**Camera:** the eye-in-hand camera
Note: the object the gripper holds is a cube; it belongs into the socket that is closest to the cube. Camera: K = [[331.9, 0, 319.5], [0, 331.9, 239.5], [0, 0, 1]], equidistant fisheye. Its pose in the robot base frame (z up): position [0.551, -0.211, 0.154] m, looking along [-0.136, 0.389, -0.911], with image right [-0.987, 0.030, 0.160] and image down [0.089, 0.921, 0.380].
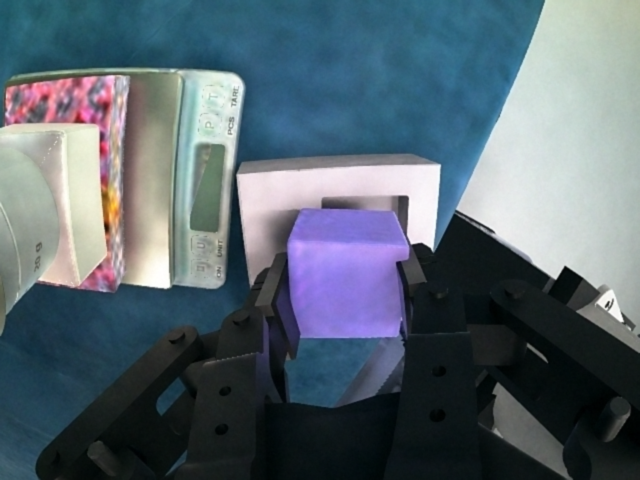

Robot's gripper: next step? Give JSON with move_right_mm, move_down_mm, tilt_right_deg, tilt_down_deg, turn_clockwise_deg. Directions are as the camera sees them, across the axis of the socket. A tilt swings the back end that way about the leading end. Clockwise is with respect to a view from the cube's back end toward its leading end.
{"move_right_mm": 9.5, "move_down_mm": -2.6, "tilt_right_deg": 13, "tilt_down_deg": -1, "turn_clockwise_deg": 0}

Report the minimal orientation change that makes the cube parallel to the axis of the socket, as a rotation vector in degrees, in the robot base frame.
[0, -13, 0]

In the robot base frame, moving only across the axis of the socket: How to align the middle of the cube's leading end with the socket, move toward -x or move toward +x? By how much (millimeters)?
-x, 10 mm

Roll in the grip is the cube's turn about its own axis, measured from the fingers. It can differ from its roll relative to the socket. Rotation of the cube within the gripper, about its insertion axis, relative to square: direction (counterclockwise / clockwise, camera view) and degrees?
clockwise, 10.3°

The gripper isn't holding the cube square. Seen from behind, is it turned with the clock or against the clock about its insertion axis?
It's turned with the clock.

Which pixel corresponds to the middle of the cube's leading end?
(347, 249)

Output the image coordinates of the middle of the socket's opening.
(365, 236)

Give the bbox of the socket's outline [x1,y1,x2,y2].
[319, 192, 410, 279]

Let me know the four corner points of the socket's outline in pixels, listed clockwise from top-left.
(319, 197), (410, 192), (404, 269), (322, 279)

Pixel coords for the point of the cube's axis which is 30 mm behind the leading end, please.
(348, 287)

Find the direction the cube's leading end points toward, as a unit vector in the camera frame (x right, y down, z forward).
[0.07, -0.40, 0.92]

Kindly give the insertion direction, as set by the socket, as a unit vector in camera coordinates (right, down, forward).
[-0.16, -0.38, 0.91]

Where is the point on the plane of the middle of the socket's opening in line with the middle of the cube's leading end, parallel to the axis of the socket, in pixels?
(344, 243)
